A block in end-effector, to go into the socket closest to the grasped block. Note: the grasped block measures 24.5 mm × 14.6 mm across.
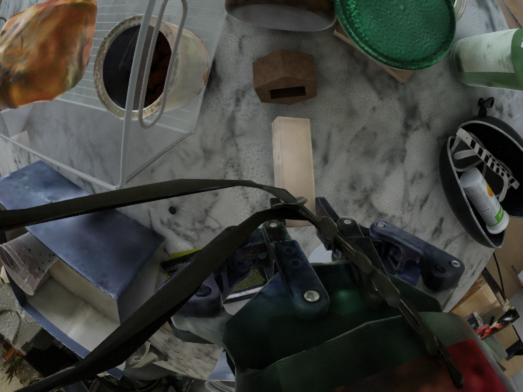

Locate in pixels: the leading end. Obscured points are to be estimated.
(290,120)
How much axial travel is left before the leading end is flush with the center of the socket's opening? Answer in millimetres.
21.3 mm
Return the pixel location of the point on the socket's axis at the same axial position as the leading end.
(290,119)
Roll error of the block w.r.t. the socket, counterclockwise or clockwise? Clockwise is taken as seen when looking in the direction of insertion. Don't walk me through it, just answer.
clockwise
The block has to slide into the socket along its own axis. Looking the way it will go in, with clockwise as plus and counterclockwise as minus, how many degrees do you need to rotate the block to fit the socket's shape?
-26°
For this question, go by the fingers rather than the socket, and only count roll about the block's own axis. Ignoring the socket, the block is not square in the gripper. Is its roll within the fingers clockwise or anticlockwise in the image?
Clockwise
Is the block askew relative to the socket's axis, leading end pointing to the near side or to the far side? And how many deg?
1° to the far side
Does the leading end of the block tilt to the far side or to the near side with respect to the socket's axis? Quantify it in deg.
1° to the far side
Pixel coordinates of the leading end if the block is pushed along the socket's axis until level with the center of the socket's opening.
(287,94)
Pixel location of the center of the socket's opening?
(287,92)
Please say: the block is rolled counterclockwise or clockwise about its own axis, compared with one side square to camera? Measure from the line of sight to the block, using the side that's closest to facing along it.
clockwise
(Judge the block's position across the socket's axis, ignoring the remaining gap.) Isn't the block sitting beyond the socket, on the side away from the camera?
Yes
